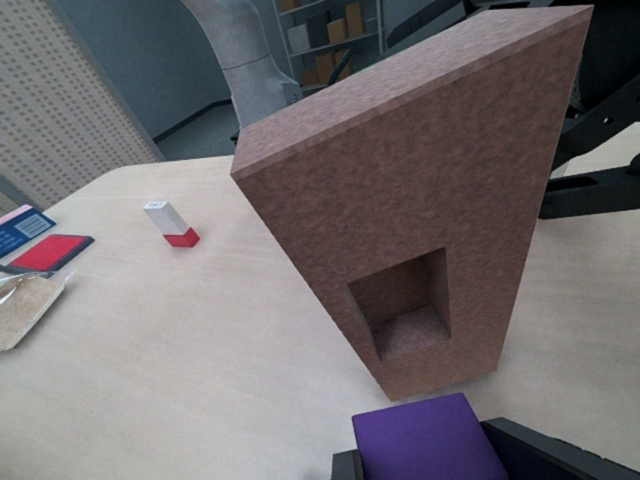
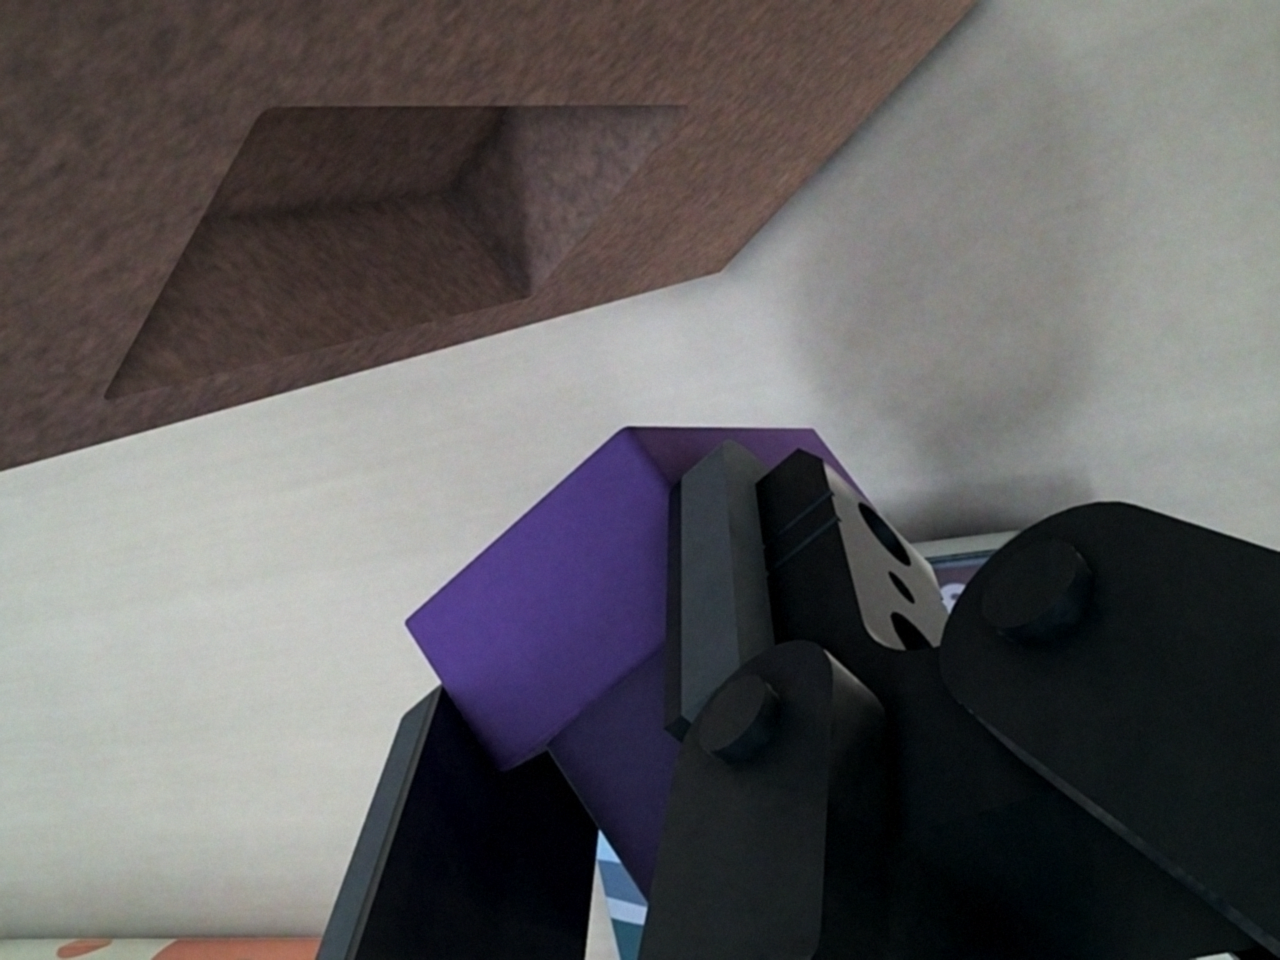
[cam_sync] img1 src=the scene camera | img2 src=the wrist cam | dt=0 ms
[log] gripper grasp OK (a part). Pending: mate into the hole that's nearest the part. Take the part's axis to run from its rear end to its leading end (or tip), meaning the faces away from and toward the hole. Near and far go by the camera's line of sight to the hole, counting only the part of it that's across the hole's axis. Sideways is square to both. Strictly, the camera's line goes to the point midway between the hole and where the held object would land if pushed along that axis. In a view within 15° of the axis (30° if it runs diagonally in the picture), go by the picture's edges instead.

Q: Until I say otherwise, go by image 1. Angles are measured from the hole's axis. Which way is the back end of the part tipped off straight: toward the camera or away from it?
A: The back end is tipped toward the camera.
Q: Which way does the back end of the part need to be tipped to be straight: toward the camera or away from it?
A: The back end needs to be tipped away from the camera.
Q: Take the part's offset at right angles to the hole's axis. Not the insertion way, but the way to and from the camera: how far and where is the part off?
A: 22 mm too far from the camera
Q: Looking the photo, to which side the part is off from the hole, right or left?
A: Left
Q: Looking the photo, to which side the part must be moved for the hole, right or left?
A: Right
